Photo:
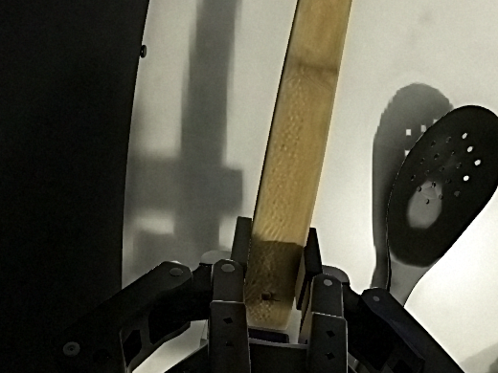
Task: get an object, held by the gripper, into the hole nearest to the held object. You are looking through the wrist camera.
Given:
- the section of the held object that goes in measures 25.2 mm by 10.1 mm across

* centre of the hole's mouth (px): [258, 336]
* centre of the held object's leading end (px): [261, 323]
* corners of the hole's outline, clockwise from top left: [231, 325], [285, 334], [287, 347], [230, 338]
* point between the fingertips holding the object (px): [273, 239]
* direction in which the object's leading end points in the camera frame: [-0.18, 0.93, 0.31]
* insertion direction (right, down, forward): [-0.19, 0.95, 0.24]
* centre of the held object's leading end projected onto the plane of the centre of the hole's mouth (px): [260, 327]
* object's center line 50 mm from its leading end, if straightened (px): [281, 226]
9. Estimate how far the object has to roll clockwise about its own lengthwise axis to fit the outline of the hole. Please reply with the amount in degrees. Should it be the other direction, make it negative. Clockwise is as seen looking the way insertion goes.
1
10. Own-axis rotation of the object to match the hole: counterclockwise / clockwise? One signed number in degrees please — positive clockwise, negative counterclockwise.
1
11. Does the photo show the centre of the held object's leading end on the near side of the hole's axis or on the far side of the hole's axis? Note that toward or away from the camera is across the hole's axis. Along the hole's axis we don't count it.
far side
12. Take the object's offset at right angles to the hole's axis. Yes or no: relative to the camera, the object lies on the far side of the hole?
Yes
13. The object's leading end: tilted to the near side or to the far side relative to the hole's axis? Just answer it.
far side
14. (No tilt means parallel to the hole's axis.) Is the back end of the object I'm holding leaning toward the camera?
Yes.
